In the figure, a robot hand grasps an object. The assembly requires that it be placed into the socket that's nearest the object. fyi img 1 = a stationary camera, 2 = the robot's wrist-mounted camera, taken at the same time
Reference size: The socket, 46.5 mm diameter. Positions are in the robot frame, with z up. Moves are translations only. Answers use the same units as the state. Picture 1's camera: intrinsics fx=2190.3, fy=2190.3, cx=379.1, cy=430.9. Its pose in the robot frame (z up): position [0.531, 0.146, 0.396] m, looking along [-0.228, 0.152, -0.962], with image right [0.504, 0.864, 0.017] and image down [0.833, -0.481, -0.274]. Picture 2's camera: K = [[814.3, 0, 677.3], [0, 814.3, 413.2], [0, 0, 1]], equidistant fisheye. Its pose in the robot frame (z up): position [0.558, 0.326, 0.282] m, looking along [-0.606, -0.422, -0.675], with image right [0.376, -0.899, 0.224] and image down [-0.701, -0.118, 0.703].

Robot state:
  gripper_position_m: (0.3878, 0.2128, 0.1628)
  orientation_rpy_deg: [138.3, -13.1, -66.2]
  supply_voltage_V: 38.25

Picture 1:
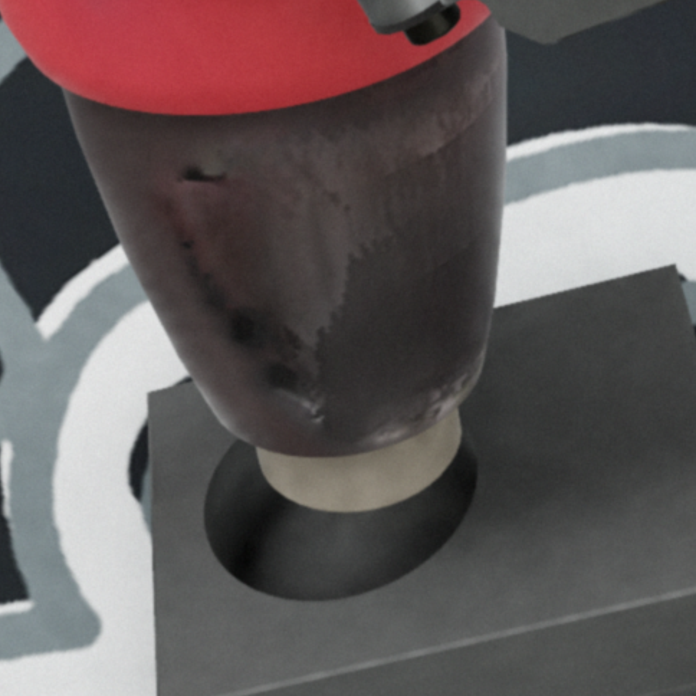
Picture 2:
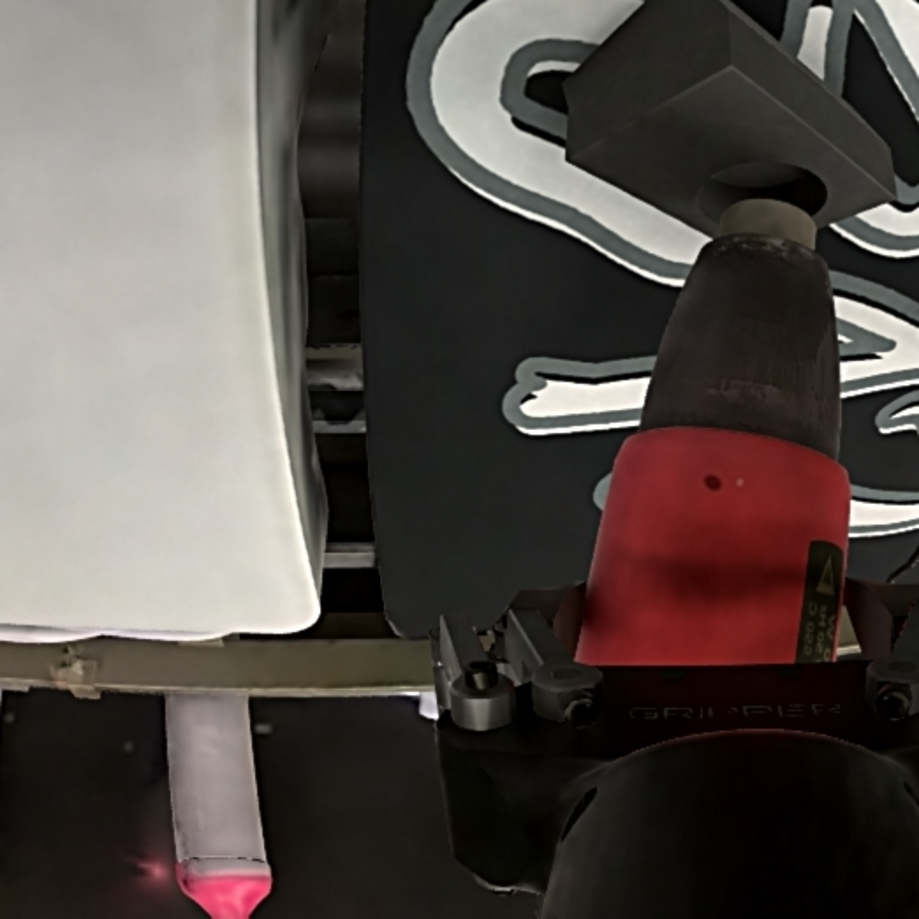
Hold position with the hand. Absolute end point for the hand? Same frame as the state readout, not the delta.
(0.3878, 0.2128, 0.1628)
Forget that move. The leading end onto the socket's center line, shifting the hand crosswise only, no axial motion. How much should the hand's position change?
(-0.0080, -0.0039, -0.0046)
